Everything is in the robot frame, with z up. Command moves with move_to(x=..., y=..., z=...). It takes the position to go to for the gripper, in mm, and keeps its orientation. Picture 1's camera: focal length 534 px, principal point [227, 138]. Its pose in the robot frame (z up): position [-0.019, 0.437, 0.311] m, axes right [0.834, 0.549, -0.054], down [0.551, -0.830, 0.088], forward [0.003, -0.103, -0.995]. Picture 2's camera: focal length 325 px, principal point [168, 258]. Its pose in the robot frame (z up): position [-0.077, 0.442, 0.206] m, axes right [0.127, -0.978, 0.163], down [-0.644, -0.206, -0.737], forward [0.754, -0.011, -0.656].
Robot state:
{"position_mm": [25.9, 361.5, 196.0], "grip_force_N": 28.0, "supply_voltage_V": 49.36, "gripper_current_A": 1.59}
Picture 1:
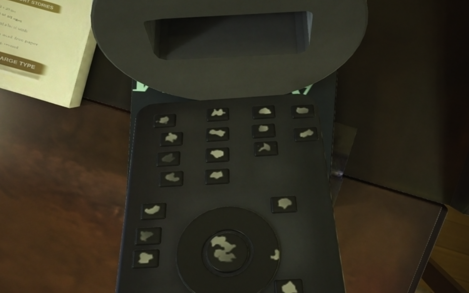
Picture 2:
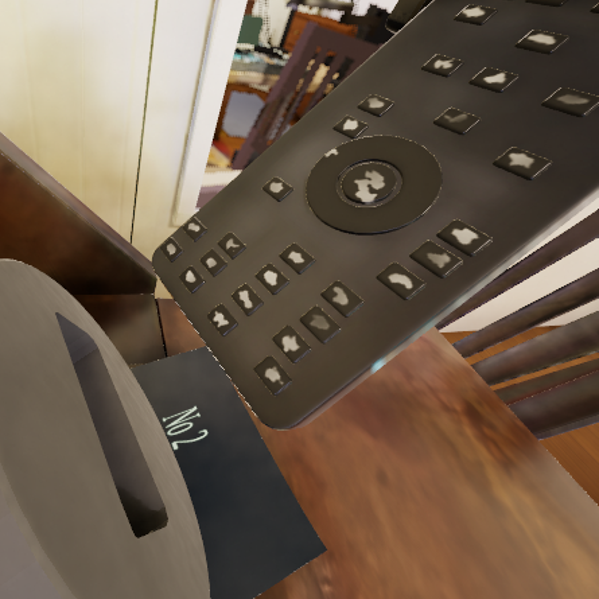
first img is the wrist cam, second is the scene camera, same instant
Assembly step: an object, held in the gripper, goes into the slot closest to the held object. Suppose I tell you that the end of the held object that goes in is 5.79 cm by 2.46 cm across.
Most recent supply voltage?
49.36 V
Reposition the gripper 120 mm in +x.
move_to(x=145.9, y=361.5, z=196.0)
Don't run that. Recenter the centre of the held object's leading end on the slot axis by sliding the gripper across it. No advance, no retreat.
move_to(x=26.6, y=361.8, z=195.7)
